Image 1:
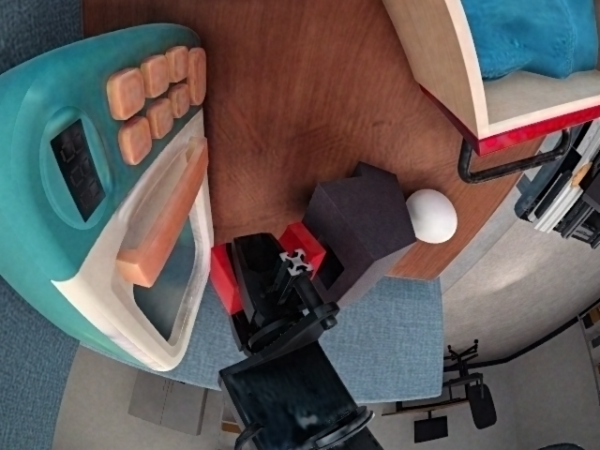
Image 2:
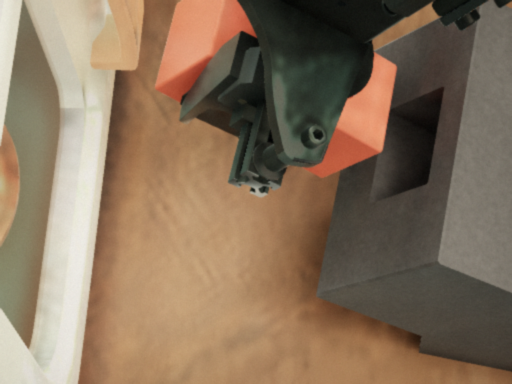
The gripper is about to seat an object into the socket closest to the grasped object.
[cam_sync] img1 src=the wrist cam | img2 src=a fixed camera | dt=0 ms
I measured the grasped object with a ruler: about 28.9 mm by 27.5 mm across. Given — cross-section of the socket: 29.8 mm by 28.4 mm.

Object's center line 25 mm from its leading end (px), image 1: (273, 263)
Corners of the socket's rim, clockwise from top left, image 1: (320, 233), (345, 269), (327, 291), (307, 258)
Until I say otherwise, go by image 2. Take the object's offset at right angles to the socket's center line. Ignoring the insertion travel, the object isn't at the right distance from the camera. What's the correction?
Bring it closer to the camera.
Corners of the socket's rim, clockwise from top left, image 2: (385, 111), (444, 85), (427, 183), (368, 204)
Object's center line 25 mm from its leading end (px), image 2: (292, 84)
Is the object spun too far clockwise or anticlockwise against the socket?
anticlockwise
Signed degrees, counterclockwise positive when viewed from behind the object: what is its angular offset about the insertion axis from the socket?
+6
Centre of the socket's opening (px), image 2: (406, 146)
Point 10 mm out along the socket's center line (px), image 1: (312, 267)
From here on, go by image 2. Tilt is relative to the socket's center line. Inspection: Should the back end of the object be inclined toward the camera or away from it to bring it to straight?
The back end should be inclined 2° away from the camera.
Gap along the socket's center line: 10.6 mm
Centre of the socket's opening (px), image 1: (324, 263)
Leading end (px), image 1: (306, 251)
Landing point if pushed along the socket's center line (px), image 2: (389, 135)
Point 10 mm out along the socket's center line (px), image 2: (377, 133)
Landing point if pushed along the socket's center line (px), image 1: (319, 246)
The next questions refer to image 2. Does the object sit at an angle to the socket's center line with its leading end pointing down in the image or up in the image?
Down
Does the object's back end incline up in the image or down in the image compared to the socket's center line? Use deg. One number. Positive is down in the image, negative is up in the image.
-5
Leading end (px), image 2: (359, 123)
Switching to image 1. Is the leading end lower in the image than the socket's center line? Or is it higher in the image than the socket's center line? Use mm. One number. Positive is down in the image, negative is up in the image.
-11.3
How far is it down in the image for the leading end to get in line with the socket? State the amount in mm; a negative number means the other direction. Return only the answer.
11.3
